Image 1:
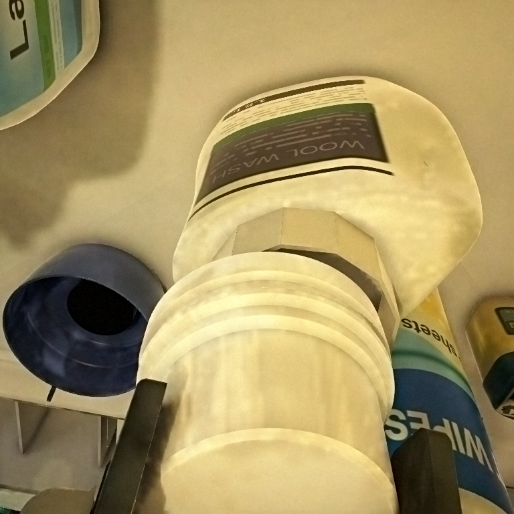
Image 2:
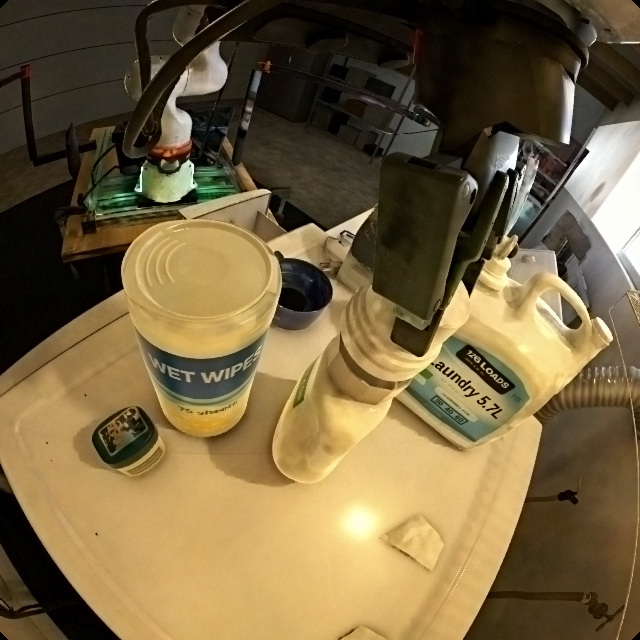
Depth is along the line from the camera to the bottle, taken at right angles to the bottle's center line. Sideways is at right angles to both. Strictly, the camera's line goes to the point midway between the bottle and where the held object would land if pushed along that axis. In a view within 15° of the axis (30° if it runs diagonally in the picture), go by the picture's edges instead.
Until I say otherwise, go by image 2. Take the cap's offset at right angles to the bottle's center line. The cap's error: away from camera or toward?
Away from the camera.
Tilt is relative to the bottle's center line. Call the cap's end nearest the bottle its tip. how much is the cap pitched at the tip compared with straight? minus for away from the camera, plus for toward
-4.1°
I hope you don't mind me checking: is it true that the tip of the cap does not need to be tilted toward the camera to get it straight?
No
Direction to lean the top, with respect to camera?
Away from the camera.
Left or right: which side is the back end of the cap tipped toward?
Right
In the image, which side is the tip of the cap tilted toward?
Left
